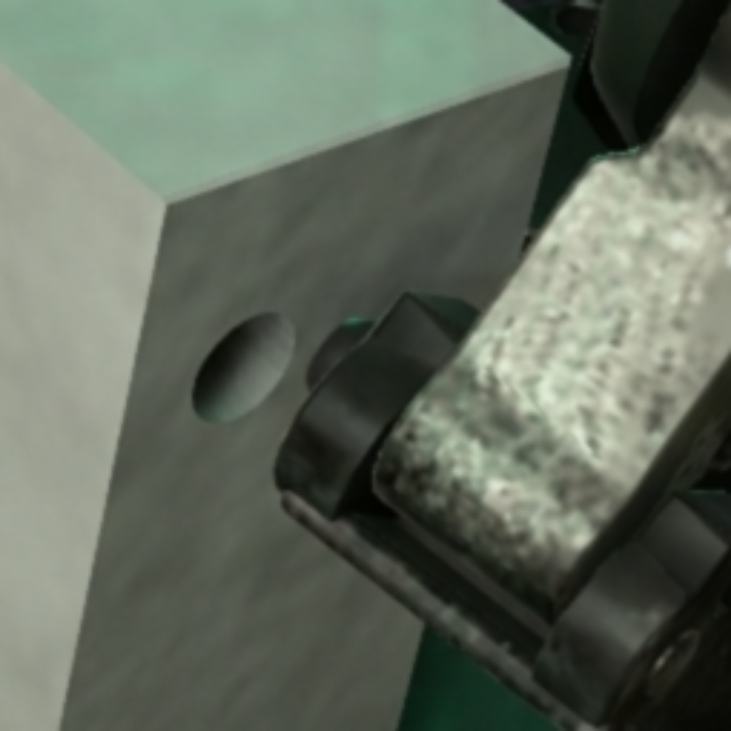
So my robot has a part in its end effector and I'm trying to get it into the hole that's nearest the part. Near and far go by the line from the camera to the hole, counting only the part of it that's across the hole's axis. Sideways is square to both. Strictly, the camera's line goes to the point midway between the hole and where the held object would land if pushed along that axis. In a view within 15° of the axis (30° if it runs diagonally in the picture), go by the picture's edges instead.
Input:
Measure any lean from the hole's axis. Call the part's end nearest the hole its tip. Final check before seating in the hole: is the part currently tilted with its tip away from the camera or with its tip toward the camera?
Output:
It is tilted with its tip 12.2° toward the camera.
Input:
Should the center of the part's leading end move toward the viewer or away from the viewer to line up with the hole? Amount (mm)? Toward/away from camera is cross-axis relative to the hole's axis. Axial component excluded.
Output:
toward, 0.9 mm
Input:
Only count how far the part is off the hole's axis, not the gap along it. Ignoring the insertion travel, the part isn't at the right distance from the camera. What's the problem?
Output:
It's too far from the camera.
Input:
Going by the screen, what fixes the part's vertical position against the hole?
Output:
Bring it lower
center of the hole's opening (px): (243, 368)
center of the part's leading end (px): (332, 353)
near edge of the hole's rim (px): (215, 344)
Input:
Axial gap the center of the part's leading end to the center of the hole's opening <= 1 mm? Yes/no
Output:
no
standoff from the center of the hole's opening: 5.1 mm
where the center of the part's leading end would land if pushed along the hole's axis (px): (293, 320)
